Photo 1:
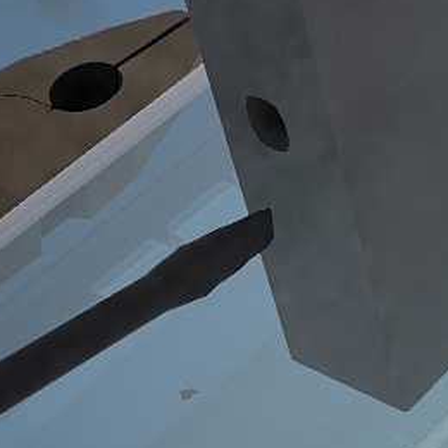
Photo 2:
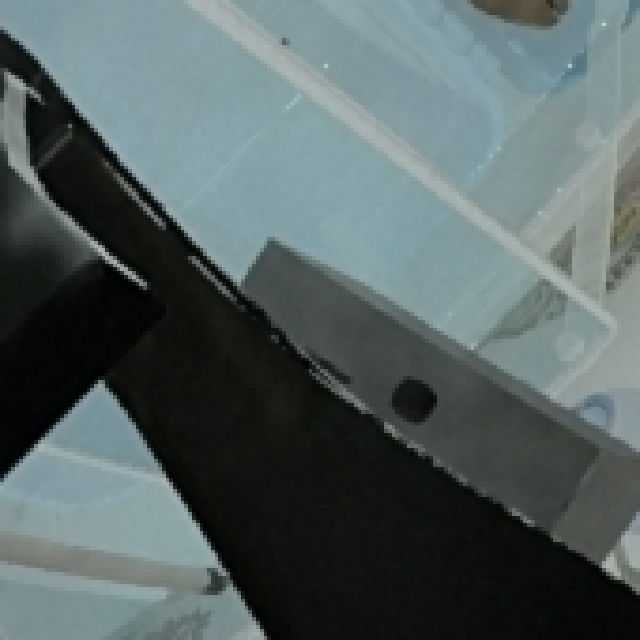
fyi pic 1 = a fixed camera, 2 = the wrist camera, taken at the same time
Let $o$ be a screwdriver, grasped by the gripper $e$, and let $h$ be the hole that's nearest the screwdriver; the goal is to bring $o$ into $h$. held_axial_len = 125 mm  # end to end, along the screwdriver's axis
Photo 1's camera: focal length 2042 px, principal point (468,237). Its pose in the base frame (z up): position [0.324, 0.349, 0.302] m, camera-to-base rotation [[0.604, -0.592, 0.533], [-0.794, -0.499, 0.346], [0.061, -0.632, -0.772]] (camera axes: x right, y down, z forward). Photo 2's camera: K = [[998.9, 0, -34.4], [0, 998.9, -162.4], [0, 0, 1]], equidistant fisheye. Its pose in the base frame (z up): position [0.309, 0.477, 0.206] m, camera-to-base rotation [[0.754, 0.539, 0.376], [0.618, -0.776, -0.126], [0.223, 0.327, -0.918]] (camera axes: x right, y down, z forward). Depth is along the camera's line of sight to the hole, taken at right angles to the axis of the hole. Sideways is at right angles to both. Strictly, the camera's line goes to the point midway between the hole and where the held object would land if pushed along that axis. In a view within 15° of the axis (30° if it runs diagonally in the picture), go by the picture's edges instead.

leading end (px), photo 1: (271,224)
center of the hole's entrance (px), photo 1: (267,124)
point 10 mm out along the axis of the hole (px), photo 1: (202,180)
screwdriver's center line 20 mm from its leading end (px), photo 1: (125,312)
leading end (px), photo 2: (341,374)
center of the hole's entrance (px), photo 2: (413,400)
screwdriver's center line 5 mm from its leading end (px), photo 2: (327,369)
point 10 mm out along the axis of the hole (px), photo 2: (376,388)
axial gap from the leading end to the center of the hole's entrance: 4.7 mm
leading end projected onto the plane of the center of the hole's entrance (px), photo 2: (359,380)
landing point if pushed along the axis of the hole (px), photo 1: (300,197)
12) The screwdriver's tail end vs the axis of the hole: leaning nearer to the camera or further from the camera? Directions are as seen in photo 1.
nearer
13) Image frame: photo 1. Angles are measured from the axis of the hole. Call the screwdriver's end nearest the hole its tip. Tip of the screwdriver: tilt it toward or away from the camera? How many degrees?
Toward, 6°
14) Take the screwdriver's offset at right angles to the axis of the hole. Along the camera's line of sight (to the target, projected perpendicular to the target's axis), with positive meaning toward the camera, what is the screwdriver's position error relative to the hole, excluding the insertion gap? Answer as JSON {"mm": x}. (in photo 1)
{"mm": -5.0}
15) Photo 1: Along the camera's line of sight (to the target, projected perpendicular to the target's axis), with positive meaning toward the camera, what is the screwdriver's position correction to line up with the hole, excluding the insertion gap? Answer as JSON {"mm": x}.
{"mm": 5.0}
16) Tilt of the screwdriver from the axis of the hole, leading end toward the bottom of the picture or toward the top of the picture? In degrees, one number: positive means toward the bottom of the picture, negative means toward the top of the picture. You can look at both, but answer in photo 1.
9
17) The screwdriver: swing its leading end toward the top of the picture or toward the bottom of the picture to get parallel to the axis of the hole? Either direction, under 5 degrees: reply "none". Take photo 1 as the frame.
up
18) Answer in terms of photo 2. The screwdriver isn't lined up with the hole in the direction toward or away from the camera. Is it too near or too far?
Too far
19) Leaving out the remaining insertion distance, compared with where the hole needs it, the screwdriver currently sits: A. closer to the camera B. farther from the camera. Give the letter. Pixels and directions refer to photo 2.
B
